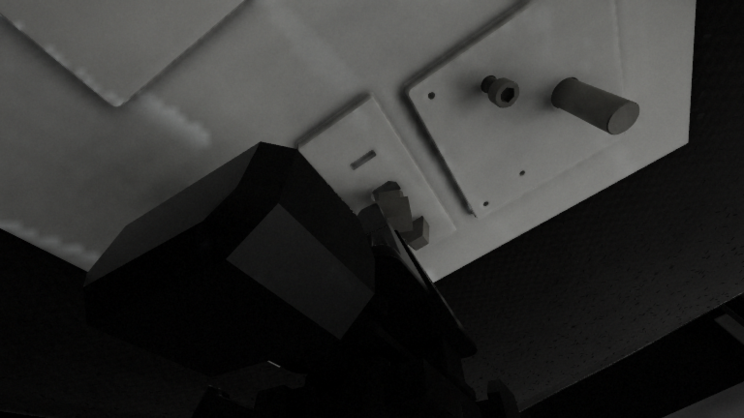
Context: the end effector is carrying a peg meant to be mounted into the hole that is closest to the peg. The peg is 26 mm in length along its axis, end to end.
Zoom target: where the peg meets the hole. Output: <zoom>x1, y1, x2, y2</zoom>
<zoom>330, 140, 430, 240</zoom>
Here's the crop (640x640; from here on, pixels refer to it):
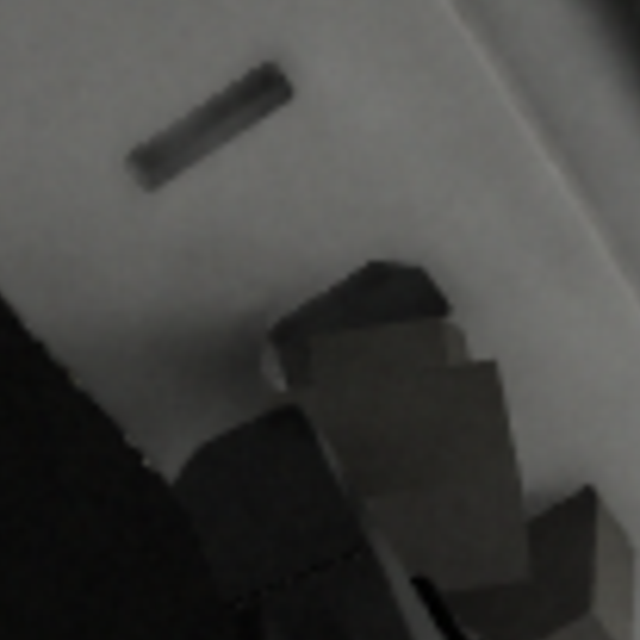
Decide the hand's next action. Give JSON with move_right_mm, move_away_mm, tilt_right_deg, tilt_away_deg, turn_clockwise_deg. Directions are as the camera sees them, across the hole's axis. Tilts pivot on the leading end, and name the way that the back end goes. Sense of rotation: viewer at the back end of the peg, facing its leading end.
{"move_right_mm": -1.8, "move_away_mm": -0.1, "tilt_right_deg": 9, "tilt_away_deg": -1, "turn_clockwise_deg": 0}
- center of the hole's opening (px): (347, 328)
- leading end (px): (379, 359)
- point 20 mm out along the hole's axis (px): (394, 447)
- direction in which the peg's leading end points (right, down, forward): [-0.04, -0.65, 0.76]
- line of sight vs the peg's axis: 38 degrees
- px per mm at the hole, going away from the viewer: 8.4
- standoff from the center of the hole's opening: 6.8 mm
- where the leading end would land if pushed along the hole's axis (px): (364, 321)
